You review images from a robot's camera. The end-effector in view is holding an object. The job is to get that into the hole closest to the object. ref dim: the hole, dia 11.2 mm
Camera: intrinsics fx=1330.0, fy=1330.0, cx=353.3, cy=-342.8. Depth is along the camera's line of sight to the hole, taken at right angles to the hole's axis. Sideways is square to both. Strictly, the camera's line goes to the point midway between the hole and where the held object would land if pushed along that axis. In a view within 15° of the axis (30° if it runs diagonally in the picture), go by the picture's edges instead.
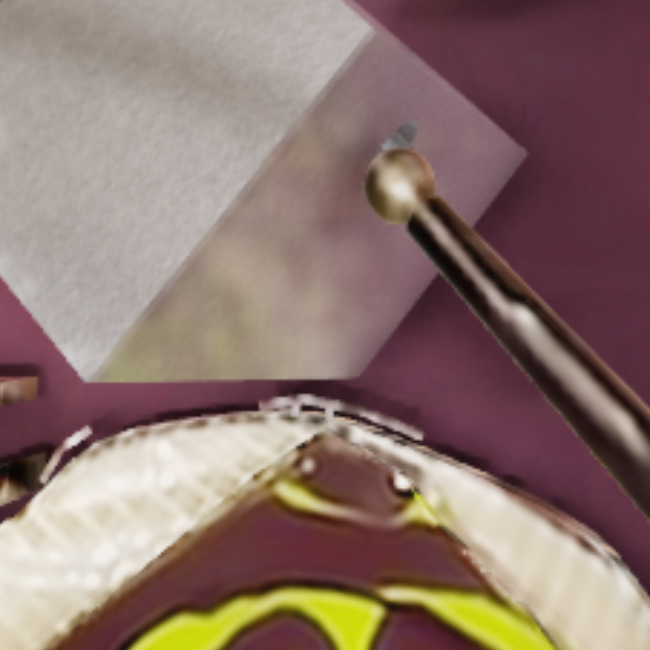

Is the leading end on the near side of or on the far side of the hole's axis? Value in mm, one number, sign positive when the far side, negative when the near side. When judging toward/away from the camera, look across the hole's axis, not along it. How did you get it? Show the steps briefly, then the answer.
Leading end at [377, 161], hole at [391, 152]
Gap along the axis ≈ 2.3 mm
Pushed straight in, it lands at [365, 150]
Its miss has a component of 21.5 px to the near side
Scale that way ≈ 2.13 px/mm
Offset = 21.5 / 2.13 = 10.1 mm
So: -10.1
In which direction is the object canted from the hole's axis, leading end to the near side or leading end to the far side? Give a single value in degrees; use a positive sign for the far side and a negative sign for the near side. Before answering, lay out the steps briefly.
If it were straight, the object would be seen about 74° from end-on
It's seen about 61° from end-on
Its rear end leans 74 - 61 = 13° to the near side, so its leading end points to the far side
So: 13
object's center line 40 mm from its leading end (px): [595, 393]
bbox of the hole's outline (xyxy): [364, 119, 418, 184]
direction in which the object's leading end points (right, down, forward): [-0.61, -0.41, 0.68]
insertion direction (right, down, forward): [-0.71, -0.49, 0.50]
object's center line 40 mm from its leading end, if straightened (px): [617, 388]
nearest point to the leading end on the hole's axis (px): [403, 162]
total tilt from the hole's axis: 12°
